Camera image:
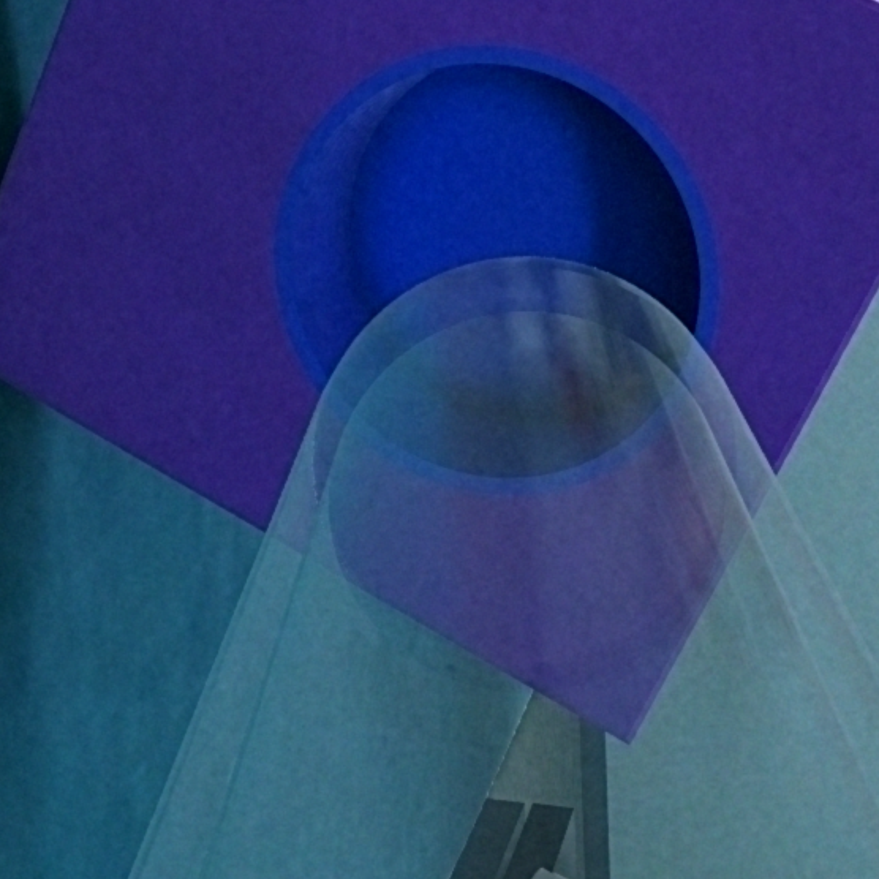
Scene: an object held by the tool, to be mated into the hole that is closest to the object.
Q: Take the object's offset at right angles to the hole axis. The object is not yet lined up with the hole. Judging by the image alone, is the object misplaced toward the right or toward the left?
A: Toward the right
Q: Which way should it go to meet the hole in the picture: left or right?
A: Left
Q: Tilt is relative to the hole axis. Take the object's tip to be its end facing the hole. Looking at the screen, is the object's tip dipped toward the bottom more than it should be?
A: Yes
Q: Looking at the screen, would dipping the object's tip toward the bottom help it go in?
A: No
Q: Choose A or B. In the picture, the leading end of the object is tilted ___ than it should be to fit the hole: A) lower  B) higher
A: A
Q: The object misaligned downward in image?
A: Yes
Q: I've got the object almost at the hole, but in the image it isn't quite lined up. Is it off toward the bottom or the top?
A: bottom
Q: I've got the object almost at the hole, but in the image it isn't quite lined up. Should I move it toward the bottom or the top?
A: top
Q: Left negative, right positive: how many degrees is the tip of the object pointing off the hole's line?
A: -15°
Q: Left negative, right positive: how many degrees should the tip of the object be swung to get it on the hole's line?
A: 15°
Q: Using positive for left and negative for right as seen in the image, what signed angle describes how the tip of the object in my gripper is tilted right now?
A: 15°
